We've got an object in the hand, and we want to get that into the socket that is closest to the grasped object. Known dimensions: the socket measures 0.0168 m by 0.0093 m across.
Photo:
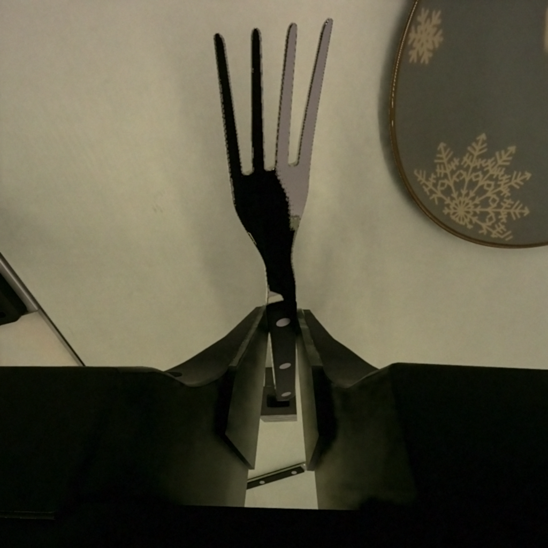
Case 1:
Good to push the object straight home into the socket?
Not yet. Swing the object's back end 10° down in the image, pivoting on its leading end. Roll it 13° clockwise, as seen from its back end. Shift the object 6 mm left. Then guide it straight in.

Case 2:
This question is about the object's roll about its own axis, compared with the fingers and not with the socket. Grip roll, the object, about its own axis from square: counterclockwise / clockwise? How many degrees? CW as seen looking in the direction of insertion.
Counterclockwise, 16°
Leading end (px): (285, 396)
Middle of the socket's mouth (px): (277, 400)
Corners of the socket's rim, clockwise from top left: (266, 394), (289, 393), (289, 406), (266, 407)
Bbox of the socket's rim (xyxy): [266, 393, 289, 407]
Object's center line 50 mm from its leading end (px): (284, 367)
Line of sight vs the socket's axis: 8°

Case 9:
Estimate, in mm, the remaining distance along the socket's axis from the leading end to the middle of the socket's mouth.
Hard to tell when looking along the axis: about 7 to 34 mm. A side view would help.
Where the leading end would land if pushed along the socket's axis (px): (286, 399)
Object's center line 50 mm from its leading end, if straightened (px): (282, 382)
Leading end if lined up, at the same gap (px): (276, 396)
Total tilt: 10°
